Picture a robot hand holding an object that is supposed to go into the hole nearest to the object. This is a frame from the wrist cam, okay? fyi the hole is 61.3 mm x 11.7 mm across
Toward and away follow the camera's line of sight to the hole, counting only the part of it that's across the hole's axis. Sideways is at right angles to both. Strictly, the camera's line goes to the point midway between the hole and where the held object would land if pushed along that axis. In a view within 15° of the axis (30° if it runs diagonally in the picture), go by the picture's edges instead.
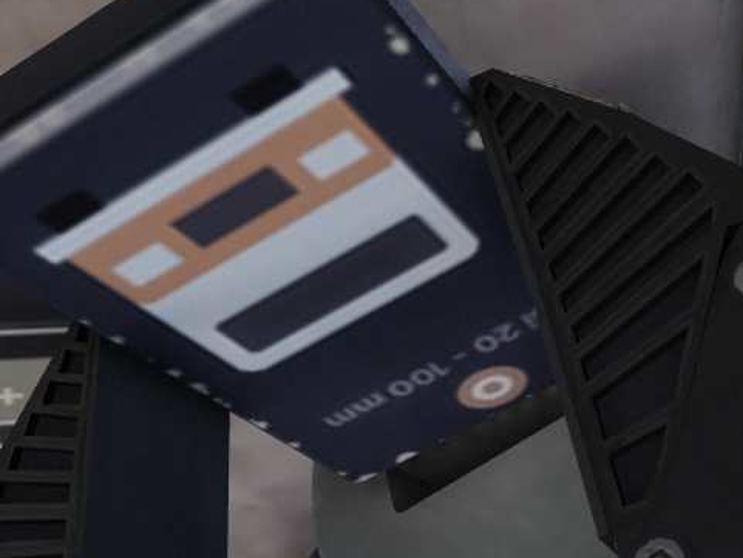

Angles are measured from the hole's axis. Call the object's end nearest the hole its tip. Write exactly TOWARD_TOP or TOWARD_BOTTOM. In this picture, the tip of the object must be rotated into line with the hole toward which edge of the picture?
TOWARD_TOP
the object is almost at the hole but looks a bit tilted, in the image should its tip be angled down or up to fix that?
its tip should be angled up.
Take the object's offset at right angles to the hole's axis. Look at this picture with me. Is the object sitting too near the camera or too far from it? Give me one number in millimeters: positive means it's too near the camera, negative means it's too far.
-4.3 mm
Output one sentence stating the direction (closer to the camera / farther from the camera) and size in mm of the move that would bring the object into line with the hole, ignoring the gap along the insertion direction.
Move it 4.3 mm closer to the camera.
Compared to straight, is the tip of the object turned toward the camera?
No
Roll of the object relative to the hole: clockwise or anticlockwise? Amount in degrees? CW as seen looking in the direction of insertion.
1° clockwise
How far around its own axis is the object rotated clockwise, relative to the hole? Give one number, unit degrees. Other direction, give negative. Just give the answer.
1
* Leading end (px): (495, 391)
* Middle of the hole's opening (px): (527, 403)
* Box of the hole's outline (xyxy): [382, 284, 693, 516]
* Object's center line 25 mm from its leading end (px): (420, 328)
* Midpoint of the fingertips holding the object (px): (332, 227)
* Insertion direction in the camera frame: [0.54, 0.45, 0.71]
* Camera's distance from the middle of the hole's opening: 18.9 cm
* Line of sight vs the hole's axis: 38°
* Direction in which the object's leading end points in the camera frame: [0.46, 0.50, 0.73]
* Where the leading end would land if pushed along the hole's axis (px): (507, 399)
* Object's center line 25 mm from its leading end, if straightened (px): (407, 335)
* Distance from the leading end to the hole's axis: 4.5 mm
